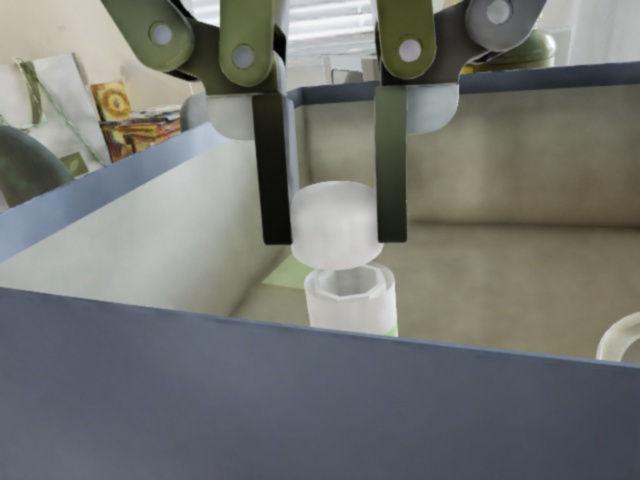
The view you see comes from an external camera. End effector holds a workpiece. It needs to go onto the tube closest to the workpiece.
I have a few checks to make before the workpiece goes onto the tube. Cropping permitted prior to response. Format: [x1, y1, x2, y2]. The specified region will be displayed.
[260, 180, 420, 340]
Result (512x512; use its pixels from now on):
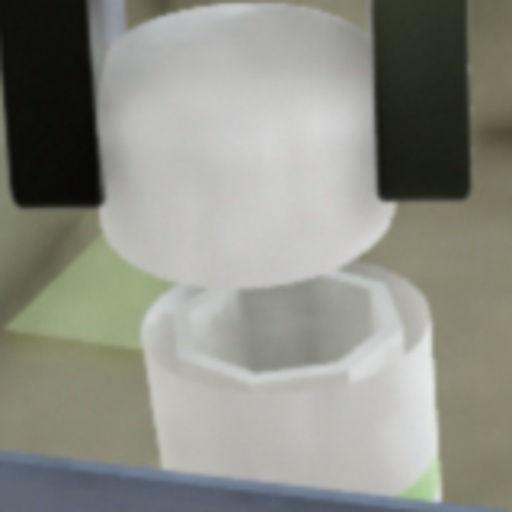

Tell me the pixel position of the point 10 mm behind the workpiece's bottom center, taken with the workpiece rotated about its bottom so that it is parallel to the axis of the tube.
[235, 96]

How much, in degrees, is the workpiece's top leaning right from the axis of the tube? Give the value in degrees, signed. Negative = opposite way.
1

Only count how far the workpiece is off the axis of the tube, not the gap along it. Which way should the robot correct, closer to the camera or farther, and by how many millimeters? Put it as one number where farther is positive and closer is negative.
-6.1 mm

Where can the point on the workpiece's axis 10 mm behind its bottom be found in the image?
[237, 103]

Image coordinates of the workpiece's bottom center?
[246, 206]

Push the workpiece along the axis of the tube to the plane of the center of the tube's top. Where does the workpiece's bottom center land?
[254, 286]

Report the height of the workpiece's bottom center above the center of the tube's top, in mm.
7.6 mm

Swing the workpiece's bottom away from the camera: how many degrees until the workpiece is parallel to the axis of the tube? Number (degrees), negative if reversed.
-8
